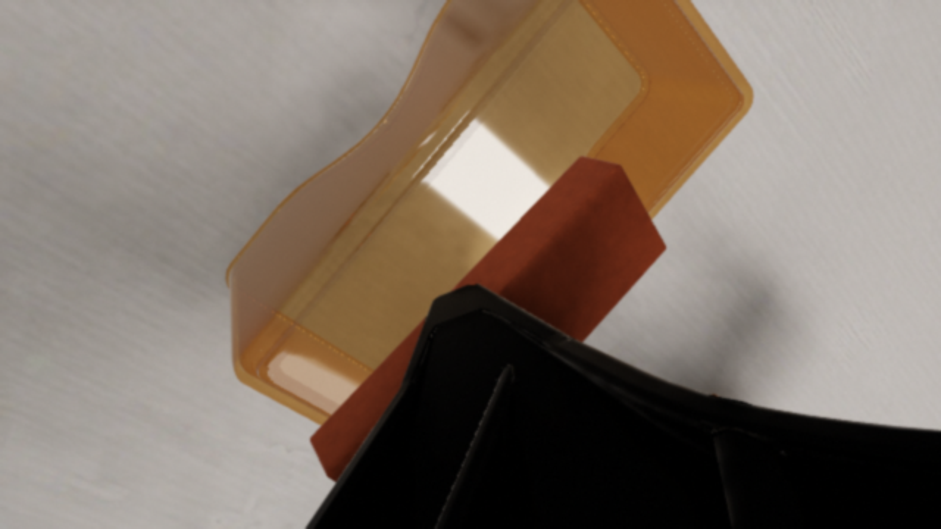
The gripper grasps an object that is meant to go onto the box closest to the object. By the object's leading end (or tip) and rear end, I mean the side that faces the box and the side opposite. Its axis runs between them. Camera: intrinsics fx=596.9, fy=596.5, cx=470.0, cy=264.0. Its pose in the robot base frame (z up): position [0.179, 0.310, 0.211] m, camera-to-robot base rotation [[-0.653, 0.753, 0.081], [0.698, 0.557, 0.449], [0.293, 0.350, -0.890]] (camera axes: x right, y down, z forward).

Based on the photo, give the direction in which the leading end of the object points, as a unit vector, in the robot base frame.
[0.16, -0.13, -0.98]
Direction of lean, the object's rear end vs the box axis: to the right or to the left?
right
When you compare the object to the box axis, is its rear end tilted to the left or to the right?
right
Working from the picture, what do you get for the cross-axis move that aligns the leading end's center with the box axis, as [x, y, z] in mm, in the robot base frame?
[-21.6, -0.7, 0.0]
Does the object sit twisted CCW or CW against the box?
It sits twisted 9° CW.
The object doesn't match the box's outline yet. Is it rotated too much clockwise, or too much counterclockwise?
It's rotated too much clockwise.
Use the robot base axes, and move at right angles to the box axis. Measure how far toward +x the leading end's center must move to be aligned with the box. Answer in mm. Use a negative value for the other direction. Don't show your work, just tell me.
-22
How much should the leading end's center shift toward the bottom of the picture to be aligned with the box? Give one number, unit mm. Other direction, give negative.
-16
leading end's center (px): (483, 325)
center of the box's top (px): (513, 233)
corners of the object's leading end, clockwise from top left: (580, 153), (628, 233), (388, 494), (306, 438)
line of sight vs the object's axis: 39°
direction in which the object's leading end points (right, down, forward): [-0.49, -0.30, 0.82]
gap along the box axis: 19 mm
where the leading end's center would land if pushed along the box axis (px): (462, 295)
